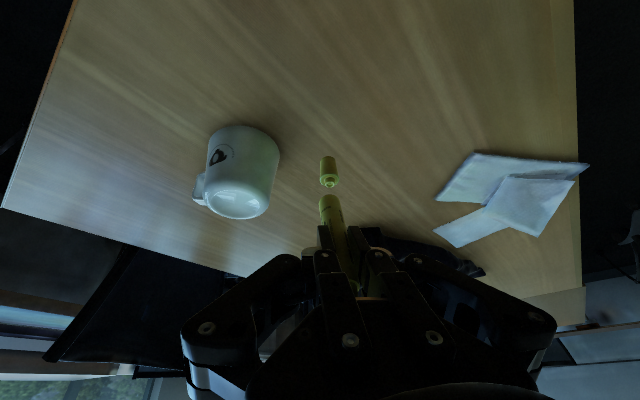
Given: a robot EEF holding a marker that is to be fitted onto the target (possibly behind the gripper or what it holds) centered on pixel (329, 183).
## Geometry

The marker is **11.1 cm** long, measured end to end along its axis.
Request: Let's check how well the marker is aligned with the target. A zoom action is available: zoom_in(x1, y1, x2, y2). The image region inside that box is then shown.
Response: zoom_in(270, 160, 370, 260)
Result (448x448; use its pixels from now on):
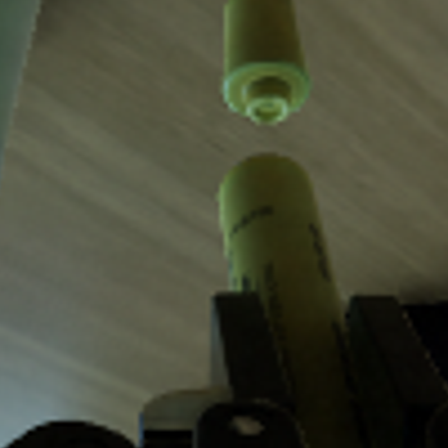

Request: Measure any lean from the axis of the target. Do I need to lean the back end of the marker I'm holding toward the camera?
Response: No.

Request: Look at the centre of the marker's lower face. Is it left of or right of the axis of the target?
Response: left

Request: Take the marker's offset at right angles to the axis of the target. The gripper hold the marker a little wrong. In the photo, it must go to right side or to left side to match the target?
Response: Right side

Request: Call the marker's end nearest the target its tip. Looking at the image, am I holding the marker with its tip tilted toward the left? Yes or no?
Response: Yes

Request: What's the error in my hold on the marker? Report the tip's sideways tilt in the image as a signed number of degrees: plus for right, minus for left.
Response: -3.3°

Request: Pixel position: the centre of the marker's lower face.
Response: [265, 191]

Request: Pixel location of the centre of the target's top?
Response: [268, 103]

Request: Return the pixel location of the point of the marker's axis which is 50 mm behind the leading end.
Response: [297, 361]

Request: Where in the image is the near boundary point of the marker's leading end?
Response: [260, 150]

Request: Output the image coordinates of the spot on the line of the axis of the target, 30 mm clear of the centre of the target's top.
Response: [280, 223]

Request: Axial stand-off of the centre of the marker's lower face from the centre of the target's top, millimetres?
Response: 24.5 mm

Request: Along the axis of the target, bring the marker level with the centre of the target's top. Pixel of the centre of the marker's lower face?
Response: [256, 94]
